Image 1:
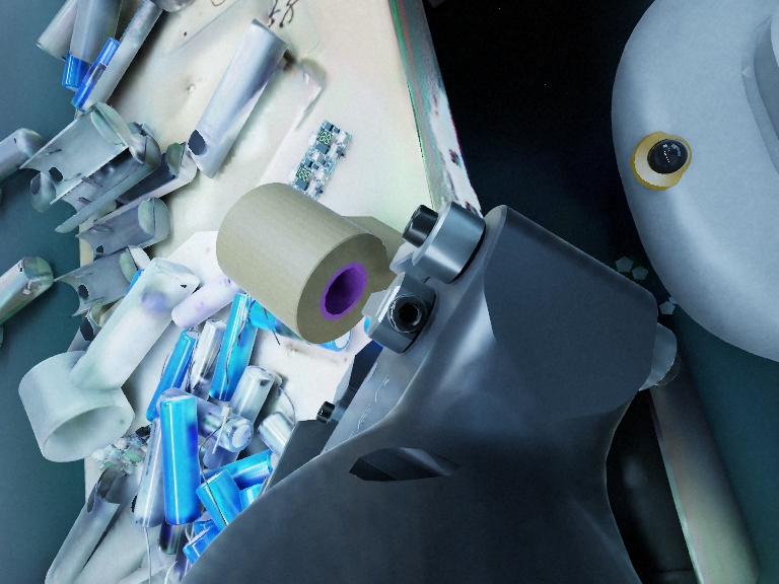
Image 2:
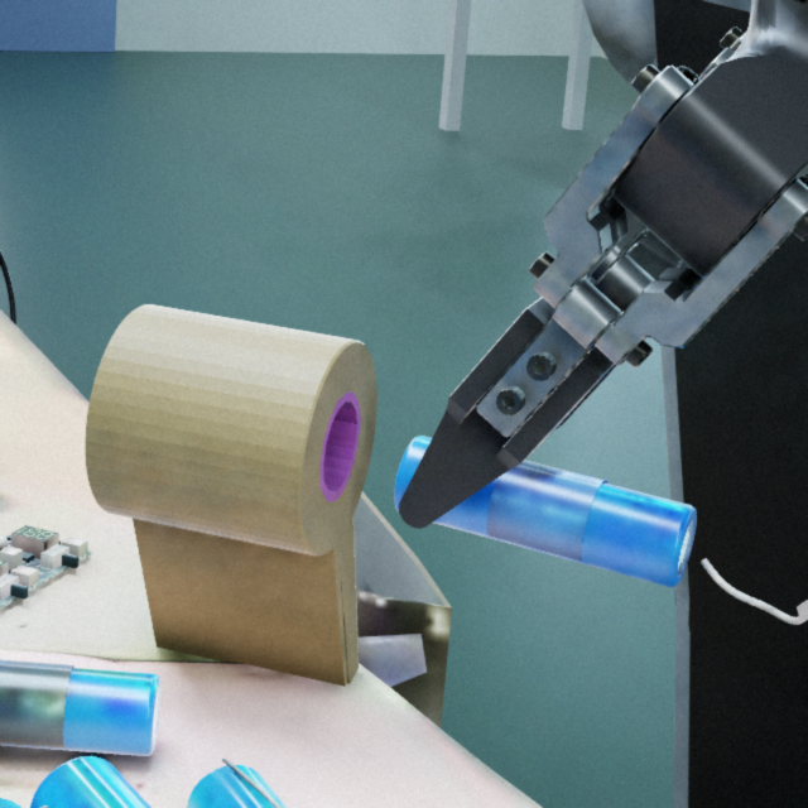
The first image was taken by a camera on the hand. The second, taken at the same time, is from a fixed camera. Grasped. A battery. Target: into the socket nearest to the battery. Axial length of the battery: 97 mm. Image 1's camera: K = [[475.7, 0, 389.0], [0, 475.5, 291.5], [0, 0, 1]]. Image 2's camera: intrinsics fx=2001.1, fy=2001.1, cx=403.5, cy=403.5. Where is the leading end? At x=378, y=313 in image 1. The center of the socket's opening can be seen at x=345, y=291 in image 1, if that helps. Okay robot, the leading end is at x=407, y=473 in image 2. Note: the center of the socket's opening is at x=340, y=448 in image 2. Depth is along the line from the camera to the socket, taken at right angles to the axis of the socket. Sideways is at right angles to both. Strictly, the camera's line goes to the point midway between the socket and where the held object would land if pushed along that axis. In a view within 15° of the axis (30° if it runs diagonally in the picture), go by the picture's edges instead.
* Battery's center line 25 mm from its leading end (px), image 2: x=514, y=501
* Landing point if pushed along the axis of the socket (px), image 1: x=349, y=292
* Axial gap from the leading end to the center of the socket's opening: 16 mm
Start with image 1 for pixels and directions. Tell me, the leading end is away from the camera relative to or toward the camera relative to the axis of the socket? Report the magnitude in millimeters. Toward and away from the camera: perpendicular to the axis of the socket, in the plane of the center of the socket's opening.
3 mm away
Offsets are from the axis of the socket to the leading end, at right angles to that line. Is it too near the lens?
No
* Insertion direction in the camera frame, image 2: [-0.94, -0.17, 0.28]
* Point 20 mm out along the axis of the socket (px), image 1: x=382, y=317
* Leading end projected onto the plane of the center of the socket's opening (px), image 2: x=339, y=460
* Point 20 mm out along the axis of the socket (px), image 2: x=425, y=464
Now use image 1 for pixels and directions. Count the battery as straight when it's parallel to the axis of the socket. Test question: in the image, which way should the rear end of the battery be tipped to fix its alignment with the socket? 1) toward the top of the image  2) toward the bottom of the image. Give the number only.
1
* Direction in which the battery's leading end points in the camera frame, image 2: [-0.92, -0.24, 0.30]
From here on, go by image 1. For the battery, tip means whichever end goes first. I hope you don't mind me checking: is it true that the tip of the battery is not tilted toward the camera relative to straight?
No
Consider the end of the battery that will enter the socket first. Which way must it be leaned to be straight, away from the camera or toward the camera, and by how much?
Away from the camera, 4°
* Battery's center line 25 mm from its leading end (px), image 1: x=429, y=351
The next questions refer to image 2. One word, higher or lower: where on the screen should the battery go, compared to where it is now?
higher
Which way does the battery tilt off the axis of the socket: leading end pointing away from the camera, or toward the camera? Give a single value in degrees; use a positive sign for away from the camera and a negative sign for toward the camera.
+1
